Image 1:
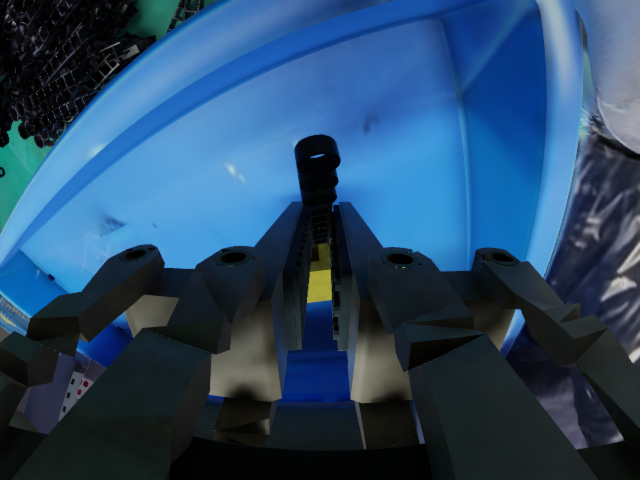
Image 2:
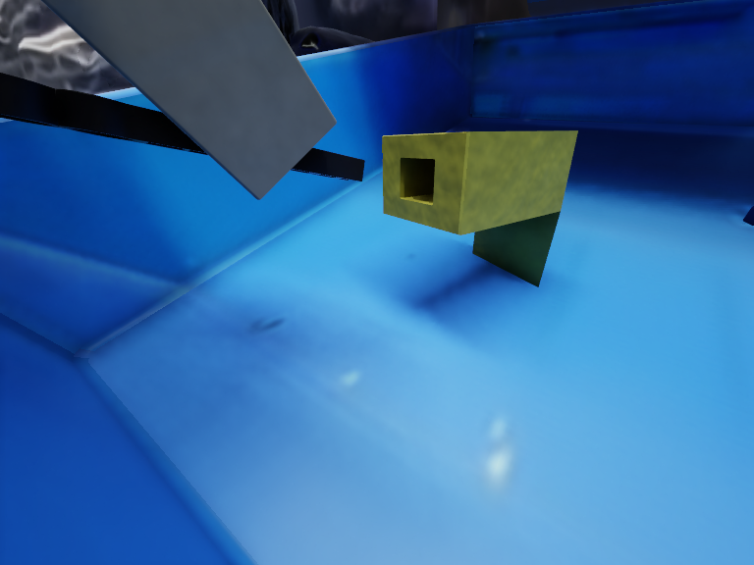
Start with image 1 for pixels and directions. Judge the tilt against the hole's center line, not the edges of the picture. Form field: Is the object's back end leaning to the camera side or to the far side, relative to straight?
The back end leans 13.3° to the camera side.
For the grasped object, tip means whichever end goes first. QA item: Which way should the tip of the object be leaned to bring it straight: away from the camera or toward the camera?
The tip should be leaned 13.3° toward the camera.
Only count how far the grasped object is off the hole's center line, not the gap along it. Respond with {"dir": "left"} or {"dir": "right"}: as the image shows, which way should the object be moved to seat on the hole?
{"dir": "left"}
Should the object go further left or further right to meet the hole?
left
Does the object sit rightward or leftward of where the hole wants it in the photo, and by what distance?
Rightward, 6.8 mm
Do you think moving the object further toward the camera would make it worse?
Yes
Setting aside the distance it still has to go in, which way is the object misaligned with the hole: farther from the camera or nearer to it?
Nearer
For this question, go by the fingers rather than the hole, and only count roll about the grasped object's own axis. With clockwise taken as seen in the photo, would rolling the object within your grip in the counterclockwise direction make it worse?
Yes
